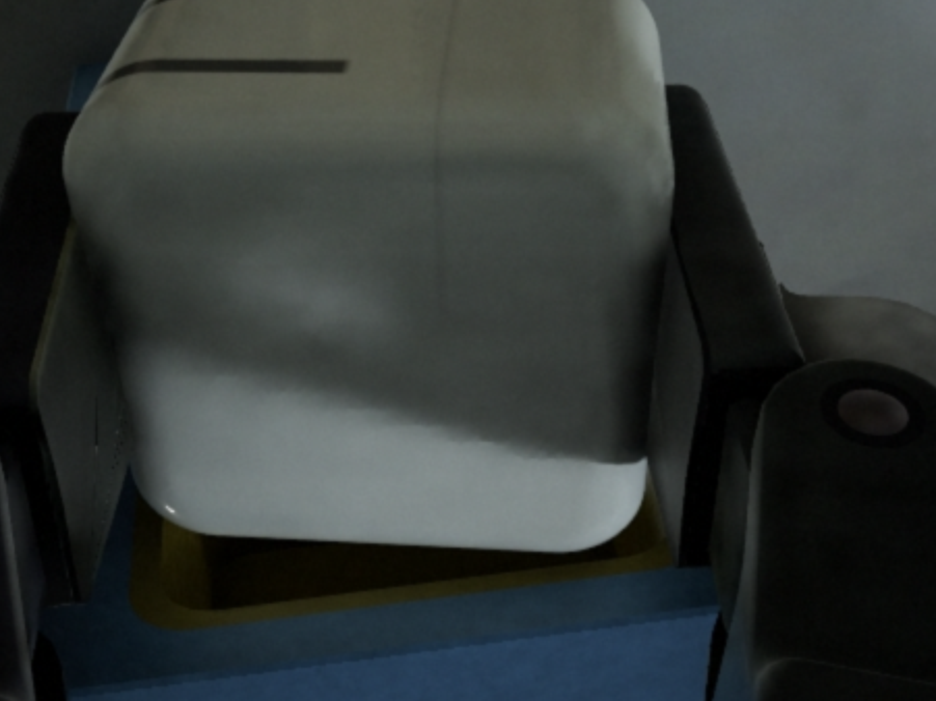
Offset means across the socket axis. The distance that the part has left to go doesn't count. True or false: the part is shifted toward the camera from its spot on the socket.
True

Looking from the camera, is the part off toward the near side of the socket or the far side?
Near side

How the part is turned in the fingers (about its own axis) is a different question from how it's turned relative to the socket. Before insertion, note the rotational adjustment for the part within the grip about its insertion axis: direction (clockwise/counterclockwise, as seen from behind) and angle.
Counterclockwise, 8°

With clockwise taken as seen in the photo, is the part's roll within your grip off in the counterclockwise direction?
No

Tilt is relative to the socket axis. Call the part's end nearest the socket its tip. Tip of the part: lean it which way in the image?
Right

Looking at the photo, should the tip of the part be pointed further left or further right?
It should be pointed further right.

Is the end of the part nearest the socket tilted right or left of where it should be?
left

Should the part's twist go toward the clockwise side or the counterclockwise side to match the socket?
counterclockwise

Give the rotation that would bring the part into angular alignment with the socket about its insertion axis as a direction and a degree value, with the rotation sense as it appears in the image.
anticlockwise 12 deg

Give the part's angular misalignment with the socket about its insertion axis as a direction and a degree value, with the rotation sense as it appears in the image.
clockwise 12 deg
